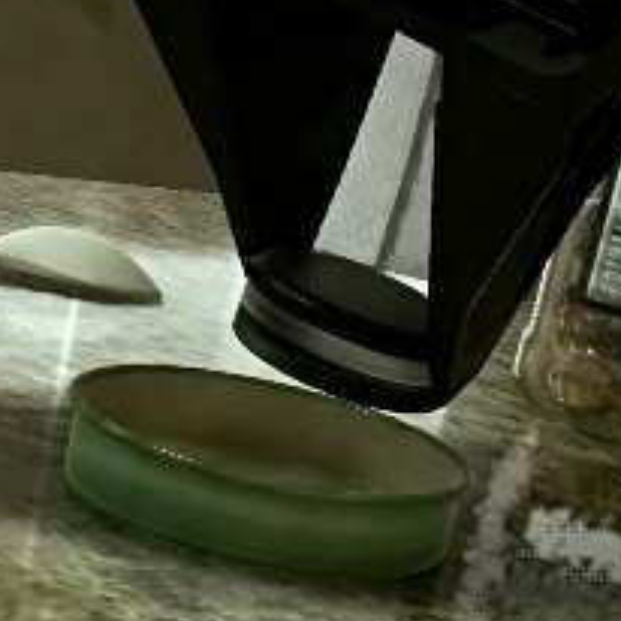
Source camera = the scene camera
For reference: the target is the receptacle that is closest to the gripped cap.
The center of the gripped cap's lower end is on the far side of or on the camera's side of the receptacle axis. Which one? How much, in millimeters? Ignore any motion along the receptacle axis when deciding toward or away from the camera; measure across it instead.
Hard to tell from this view: probably between 4.0 mm to the camera's side and 6.0 mm to the far side. A closer look or another angle would help.
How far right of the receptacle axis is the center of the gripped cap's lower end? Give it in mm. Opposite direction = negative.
+8.2
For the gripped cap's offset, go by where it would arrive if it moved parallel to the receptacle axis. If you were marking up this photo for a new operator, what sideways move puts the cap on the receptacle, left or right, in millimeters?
Left, 8.2 mm
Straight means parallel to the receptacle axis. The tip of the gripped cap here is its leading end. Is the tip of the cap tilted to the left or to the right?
The tip is tilted to the left.
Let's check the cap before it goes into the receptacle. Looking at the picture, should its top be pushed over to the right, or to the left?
Left
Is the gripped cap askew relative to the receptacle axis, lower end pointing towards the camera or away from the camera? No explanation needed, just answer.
Away
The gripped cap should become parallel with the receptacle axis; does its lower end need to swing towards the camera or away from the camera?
Towards
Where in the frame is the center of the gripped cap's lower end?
[337, 364]
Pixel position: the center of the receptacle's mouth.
[276, 425]
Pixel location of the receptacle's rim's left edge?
[83, 380]
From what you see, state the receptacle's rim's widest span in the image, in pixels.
392 px
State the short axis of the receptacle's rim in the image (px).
90 px
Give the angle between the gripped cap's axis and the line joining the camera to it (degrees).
74 degrees
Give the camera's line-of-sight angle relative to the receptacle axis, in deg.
77 degrees
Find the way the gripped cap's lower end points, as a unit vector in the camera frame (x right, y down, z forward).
[-0.37, 0.86, 0.36]
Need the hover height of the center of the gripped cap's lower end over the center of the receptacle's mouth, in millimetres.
12.5 mm
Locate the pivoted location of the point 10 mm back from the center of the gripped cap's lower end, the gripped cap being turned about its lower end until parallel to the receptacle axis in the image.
[350, 310]
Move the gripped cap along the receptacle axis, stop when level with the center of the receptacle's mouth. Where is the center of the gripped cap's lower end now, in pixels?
[322, 430]
